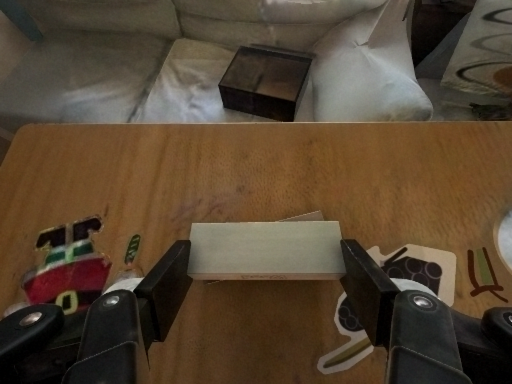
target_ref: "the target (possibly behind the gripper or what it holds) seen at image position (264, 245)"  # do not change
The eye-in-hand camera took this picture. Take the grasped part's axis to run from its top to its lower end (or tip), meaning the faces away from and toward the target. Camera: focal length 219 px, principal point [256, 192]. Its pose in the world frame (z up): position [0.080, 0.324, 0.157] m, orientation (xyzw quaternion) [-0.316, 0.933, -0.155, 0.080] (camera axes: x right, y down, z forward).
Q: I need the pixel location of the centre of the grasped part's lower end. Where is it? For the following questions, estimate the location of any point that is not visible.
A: [264, 254]
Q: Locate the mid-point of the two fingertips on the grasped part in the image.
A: [264, 249]
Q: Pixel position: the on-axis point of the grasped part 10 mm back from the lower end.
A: [264, 249]
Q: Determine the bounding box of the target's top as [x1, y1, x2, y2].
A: [196, 209, 336, 285]
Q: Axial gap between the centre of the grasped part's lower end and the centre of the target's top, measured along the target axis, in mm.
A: Hard to tell from nearly end-on: roughly 2 to 16 mm. A side view would settle it.
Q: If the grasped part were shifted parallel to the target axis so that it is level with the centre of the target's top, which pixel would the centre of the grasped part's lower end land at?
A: [264, 255]
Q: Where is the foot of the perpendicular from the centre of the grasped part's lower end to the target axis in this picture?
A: [264, 244]
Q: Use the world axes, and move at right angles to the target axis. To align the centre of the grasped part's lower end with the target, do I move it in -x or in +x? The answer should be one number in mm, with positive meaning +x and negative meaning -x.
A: +3.4
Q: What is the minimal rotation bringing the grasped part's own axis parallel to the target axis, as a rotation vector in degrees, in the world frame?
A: [-9, -8, 0]
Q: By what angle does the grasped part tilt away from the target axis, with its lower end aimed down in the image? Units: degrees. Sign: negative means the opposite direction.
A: +12
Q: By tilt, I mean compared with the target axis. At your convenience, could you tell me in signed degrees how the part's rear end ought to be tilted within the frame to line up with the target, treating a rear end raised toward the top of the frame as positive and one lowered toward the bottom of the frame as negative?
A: -12°
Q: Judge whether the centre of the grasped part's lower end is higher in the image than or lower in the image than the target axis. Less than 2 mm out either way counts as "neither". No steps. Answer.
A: lower
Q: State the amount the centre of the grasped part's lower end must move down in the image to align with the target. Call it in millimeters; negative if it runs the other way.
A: -5.3
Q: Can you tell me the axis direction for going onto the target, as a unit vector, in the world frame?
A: [0.00, 0.00, -1.00]
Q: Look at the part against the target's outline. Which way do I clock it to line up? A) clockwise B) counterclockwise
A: B
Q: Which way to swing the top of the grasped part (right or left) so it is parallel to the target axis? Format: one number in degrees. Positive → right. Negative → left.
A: +1
